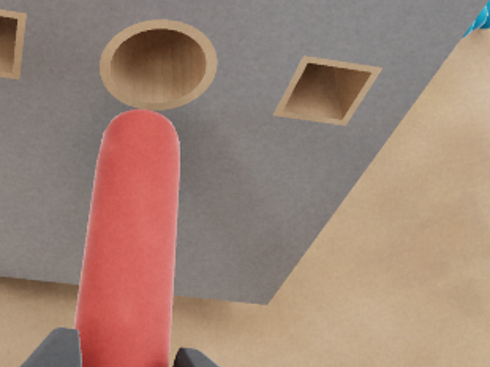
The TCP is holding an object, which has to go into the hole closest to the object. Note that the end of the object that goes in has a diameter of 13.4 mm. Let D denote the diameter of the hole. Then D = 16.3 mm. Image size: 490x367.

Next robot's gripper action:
Swing the object's rear end 4° right, pivoting on its leading end. Shift the object 0.003 m right. Then push it straight in.
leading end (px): (141, 133)
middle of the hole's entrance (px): (158, 67)
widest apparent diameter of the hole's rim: 96 px
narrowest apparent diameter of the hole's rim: 74 px
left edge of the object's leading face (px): (104, 132)
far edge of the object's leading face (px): (141, 159)
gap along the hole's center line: 0.015 m
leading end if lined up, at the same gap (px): (159, 133)
